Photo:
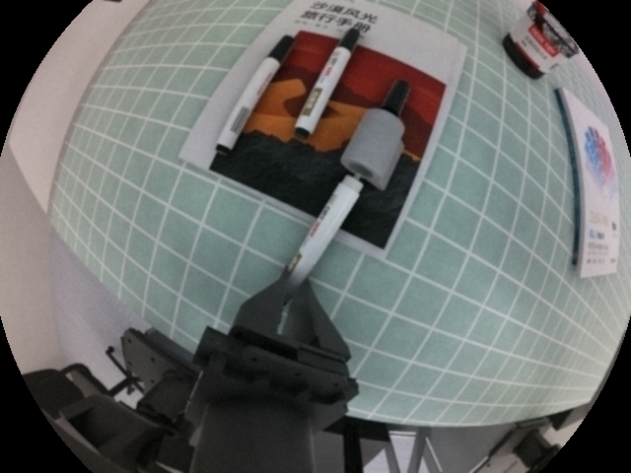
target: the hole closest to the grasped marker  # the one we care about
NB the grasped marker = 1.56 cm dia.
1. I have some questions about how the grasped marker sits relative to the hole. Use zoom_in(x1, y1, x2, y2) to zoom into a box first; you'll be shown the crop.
zoom_in(290, 130, 400, 240)
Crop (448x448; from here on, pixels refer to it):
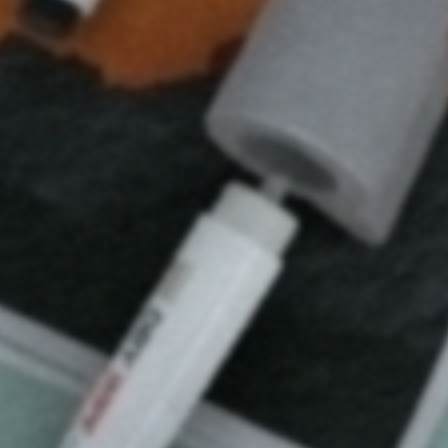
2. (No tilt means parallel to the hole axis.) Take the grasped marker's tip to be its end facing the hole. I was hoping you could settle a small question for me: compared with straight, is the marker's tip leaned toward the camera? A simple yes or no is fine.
Yes
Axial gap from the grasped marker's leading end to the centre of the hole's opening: 2 mm
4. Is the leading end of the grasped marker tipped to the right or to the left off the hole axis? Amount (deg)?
4.9 degrees right
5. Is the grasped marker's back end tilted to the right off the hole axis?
No
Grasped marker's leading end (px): x=282, y=174
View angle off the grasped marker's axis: 82.2 degrees
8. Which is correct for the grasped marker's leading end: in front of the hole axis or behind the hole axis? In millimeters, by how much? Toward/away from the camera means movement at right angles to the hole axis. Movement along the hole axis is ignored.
Unclear from this view: probably between 6 mm in front and 4 mm behind. I'd look again from closer, or from another side.
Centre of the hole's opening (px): x=287, y=163
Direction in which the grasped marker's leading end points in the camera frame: [0.51, -0.83, -0.21]
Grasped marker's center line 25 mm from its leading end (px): x=206, y=296
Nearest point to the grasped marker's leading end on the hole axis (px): x=282, y=173
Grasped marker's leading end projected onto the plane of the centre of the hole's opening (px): x=287, y=164
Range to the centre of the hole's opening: 15.9 cm
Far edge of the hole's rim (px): x=280, y=177
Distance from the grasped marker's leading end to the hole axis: 1 mm
